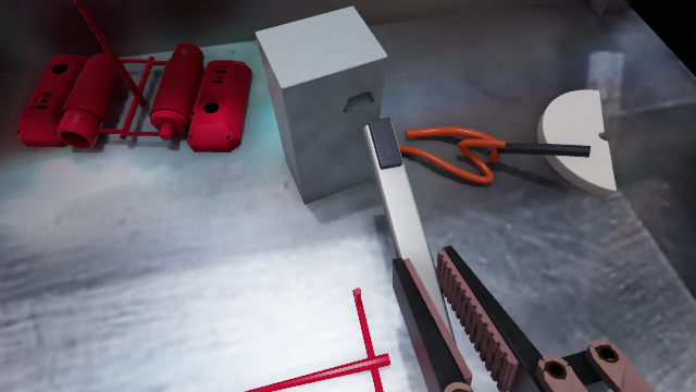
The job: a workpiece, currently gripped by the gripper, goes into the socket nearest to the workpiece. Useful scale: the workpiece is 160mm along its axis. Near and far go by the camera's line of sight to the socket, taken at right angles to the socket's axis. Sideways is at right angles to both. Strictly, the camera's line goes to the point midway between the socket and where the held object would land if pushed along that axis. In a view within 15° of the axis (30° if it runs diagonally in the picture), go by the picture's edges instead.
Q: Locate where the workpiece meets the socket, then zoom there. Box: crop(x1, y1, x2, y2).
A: crop(300, 50, 460, 210)
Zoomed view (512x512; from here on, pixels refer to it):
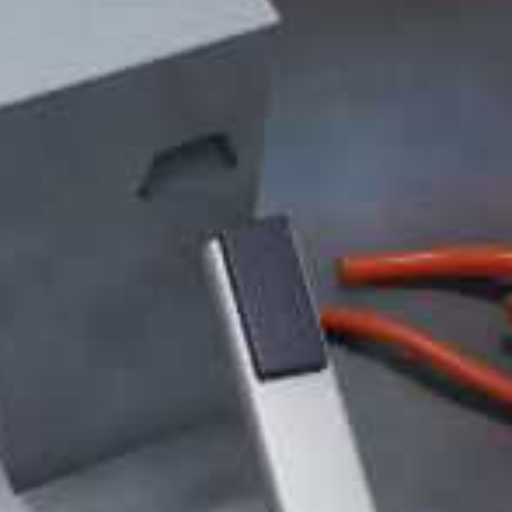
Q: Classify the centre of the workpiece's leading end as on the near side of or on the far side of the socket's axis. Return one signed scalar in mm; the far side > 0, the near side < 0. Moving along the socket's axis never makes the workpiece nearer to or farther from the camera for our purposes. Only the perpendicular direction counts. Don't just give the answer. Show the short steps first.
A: Leading end at (246, 232), socket at (188, 166)
Gap along the axis ≈ 14.1 mm
Pushed straight in, it lands at (211, 174)
Its miss has a component of 19.1 px to the far side
Scale that way ≈ 3.56 px/mm
Offset = 19.1 / 3.56 = 5.4 mm
Final answer: 5.4
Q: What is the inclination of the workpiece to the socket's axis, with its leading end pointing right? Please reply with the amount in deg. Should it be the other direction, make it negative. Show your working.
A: Leading end at (246, 232)
30 mm back along its center line: (292, 392)
If it were straight, that would be at (328, 368)
The difference has a component of 43.8 px left
At about 6.32 px/mm, that's 43.8 / 6.32 = 6.9 mm
Its rear end leans asin(6.9 / 30) = 13° that way, so its leading end points right
Final answer: 13
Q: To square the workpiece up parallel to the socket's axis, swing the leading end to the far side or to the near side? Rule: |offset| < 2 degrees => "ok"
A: Far side
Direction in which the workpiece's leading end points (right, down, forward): [-0.22, -0.92, 0.32]
